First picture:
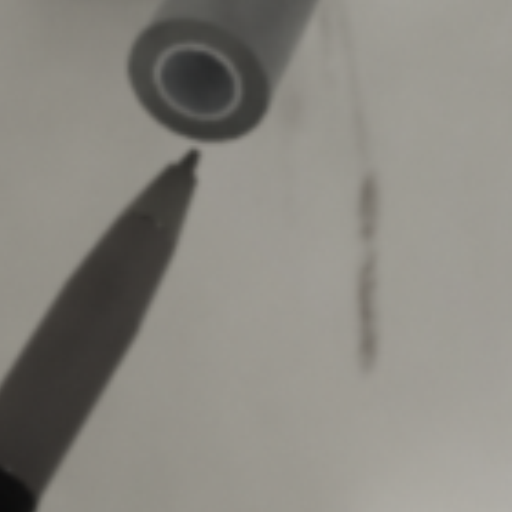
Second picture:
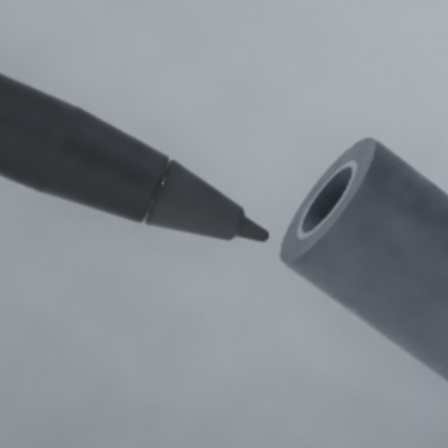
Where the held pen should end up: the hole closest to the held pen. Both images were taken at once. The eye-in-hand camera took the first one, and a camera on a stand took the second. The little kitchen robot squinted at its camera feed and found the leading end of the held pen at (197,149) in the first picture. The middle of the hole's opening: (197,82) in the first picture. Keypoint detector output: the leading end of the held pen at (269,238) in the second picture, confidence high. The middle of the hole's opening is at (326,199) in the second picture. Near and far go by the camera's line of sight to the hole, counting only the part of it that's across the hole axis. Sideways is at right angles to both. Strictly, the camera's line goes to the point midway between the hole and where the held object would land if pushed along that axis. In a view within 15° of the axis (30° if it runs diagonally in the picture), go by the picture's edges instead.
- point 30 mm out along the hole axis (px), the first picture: (96,273)
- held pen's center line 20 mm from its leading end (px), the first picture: (108,295)
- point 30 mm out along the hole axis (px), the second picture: (80,16)
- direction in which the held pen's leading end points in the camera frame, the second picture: [0.91, 0.37, 0.18]
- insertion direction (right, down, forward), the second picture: [0.77, 0.55, 0.34]
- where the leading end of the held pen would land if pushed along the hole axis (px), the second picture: (290,254)
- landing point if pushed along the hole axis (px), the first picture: (205,134)
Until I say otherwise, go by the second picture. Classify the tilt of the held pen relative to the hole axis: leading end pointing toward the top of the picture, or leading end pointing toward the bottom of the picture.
up
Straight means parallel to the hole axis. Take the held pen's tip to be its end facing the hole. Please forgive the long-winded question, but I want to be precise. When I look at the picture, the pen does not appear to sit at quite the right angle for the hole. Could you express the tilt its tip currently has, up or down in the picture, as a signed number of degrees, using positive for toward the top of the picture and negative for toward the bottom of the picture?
+13°
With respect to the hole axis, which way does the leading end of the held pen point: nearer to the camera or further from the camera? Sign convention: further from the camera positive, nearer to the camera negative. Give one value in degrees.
-8
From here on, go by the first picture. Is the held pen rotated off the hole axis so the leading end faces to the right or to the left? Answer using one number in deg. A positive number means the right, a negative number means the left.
+4
